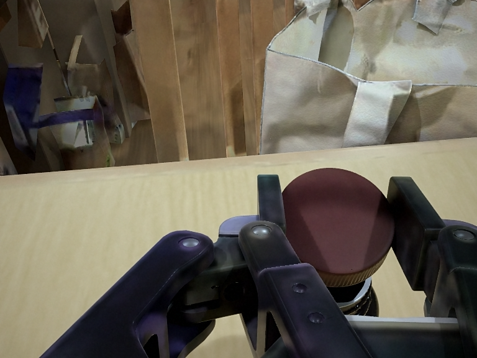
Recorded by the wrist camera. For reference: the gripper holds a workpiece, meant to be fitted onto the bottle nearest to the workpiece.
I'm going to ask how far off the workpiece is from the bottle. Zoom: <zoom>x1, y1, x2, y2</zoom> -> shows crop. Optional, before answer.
<zoom>210, 120, 430, 340</zoom>
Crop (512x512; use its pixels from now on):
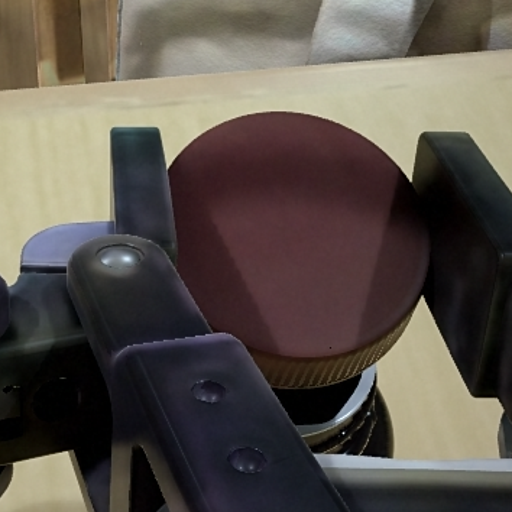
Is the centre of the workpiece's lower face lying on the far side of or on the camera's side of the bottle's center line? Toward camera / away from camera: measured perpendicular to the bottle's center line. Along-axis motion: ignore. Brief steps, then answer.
Bottom at [279, 257], bottle at [271, 347]
Gap along the axis ≈ 25.6 mm
Pushed straight on, it lands at [268, 360]
Its miss has a component of 13.5 px towards the camera
Scale that way ≈ 4.72 px/mm
Offset = 13.5 / 4.72 = 2.9 mm
Answer: camera's side
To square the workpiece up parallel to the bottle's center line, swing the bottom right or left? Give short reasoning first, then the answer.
Bottom at [279, 257]
10 mm back along its center line: [291, 228]
If it were straight, that would be at [285, 211]
The difference has a component of 7.8 px right
At about 6.99 px/mm, that's 7.8 / 6.99 = 1.1 mm
Its upper end leans asin(1.1 / 10) = 6° that way, so its bottom points left
Answer: right
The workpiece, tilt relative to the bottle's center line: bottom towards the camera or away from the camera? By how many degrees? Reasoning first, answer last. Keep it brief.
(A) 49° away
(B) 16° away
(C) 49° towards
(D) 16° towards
If it were straight, the workpiece would be seen about 43° from end-on
It's seen about 27° from end-on
Its upper end leans 43 - 27 = 16° towards the camera, so its bottom points away from the camera
Answer: B
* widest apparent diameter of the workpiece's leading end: 278 px
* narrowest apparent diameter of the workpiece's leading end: 242 px
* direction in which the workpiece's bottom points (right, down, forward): [0.00, 0.52, 0.85]
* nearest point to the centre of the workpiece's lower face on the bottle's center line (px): [282, 244]
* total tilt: 18°
